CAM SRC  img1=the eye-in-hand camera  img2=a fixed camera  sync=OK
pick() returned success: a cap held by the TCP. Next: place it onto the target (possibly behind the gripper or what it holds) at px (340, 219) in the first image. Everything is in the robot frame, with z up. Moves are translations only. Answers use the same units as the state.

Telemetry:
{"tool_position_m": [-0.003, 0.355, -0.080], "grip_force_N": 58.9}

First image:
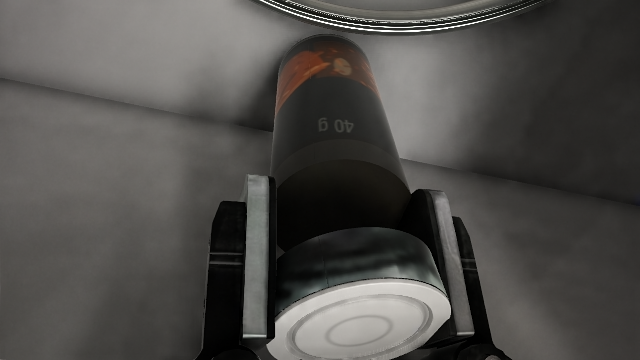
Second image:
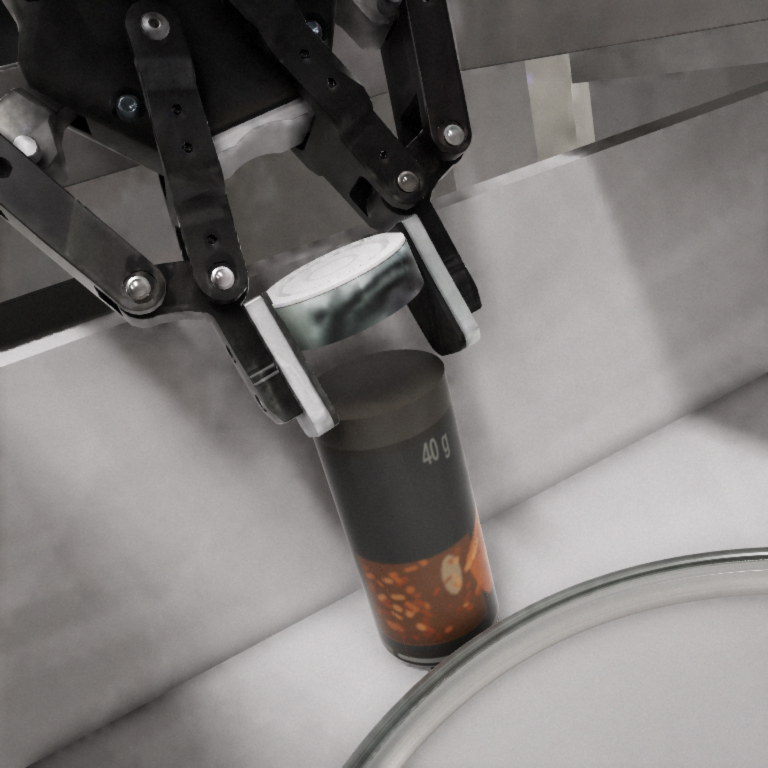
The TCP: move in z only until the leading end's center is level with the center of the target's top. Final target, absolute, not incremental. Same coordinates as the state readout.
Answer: [-0.003, 0.355, -0.101]
